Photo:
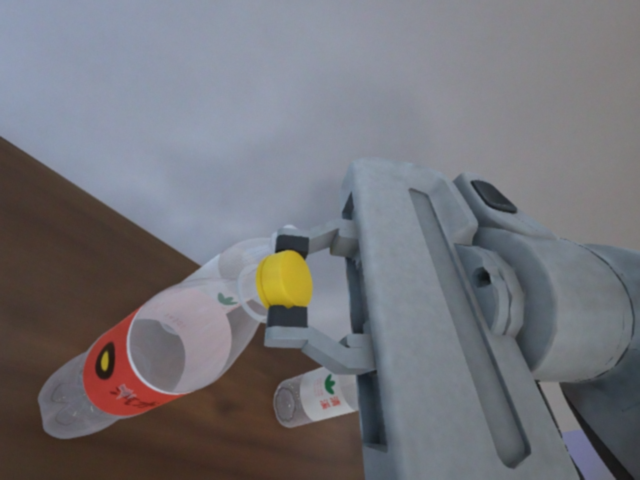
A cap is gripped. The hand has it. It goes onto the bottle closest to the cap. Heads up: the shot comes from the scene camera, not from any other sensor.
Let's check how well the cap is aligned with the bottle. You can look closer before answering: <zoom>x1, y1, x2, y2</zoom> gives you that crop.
<zoom>220, 240, 340, 360</zoom>
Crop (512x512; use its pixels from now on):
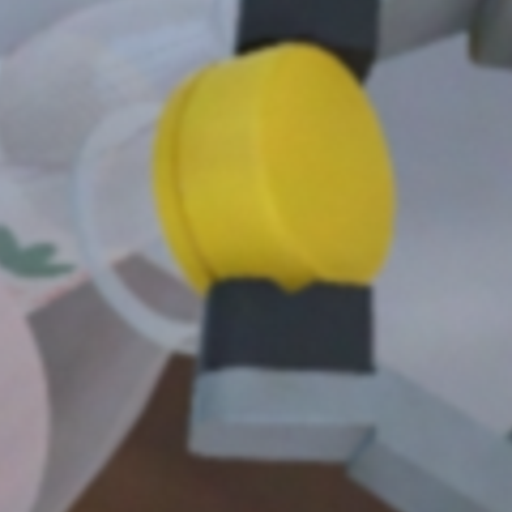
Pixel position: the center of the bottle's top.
(187, 218)
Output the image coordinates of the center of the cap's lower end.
(237, 189)
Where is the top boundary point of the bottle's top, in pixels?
(124, 103)
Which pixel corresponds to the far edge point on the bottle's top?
(255, 179)
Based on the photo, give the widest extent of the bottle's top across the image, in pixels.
263 px
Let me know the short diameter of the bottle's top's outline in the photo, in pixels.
175 px
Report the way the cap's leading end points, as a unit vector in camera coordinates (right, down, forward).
[-0.88, 0.29, 0.38]
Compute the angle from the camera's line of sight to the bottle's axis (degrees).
51 degrees
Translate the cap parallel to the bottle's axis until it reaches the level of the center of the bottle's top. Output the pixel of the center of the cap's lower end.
(188, 218)
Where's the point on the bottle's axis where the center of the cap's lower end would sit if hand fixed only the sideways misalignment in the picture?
(237, 189)
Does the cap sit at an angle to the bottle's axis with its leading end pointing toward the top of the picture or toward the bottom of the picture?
up
